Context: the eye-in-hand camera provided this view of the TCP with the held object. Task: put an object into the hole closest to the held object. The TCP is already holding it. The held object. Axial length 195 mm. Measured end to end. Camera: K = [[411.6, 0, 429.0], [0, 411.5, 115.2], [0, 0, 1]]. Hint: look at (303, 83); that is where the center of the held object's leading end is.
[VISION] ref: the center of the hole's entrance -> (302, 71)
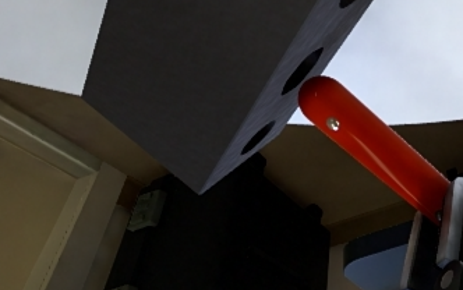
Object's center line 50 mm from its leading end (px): (409, 174)
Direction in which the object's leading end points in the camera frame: [-0.75, -0.66, -0.09]
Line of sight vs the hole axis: 78 degrees
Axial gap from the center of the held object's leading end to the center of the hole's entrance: 3 mm
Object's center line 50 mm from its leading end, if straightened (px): (408, 175)
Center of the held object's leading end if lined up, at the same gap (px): (308, 76)
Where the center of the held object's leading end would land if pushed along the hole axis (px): (297, 78)
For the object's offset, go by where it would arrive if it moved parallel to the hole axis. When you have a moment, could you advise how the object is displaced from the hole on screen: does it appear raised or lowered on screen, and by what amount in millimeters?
Lowered, 3 mm
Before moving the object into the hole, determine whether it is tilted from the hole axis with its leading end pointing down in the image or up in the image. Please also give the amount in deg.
0 degrees
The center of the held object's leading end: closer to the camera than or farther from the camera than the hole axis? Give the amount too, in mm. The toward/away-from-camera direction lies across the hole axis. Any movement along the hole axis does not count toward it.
Farther, 2 mm
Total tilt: 0 degrees
